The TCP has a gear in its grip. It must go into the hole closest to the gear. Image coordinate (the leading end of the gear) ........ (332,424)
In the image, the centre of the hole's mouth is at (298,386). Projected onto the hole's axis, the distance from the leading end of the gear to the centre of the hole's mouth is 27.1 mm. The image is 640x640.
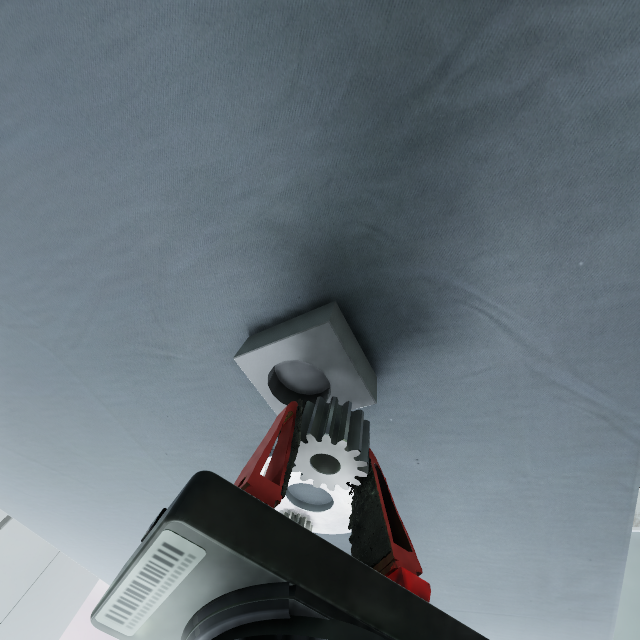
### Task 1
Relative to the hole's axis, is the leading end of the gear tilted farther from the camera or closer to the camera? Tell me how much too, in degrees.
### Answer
1 degree farther

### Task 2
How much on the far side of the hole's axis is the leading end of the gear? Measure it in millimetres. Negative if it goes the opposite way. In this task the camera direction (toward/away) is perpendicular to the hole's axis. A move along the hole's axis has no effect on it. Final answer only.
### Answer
-5.8

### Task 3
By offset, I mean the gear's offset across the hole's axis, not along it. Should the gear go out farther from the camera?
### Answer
Yes

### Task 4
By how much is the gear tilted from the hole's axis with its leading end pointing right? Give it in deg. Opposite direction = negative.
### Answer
1
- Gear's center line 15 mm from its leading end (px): (328,446)
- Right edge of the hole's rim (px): (330,395)
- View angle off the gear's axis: 48 degrees
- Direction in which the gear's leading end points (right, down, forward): [0.19, -0.46, 0.87]
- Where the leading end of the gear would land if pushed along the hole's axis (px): (338,390)
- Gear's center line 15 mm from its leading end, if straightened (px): (329,447)
